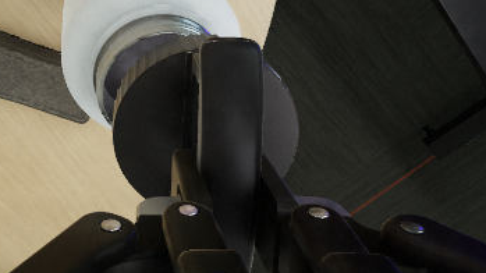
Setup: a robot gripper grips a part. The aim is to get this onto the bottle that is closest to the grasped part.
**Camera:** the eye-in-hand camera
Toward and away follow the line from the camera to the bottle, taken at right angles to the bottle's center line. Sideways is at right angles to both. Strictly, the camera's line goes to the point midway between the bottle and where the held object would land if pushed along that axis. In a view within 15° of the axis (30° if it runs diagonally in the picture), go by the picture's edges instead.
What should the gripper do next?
Swing the part's back end 2 degrees right and 8 degrees to the far side, pivoting on its leading end. Move the part 9.5 mm left and 4.8 mm to the near side. Then push it straight on.
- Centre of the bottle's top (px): [164, 92]
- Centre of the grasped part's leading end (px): [197, 113]
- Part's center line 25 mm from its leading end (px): [207, 142]
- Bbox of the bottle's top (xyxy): [98, 31, 229, 147]
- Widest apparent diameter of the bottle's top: 133 px
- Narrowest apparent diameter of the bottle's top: 114 px
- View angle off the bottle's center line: 30 degrees
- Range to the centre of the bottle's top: 22.4 cm
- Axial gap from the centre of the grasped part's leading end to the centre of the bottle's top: 16.9 mm
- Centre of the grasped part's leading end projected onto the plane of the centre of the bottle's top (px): [188, 93]
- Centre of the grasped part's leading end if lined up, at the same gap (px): [171, 112]
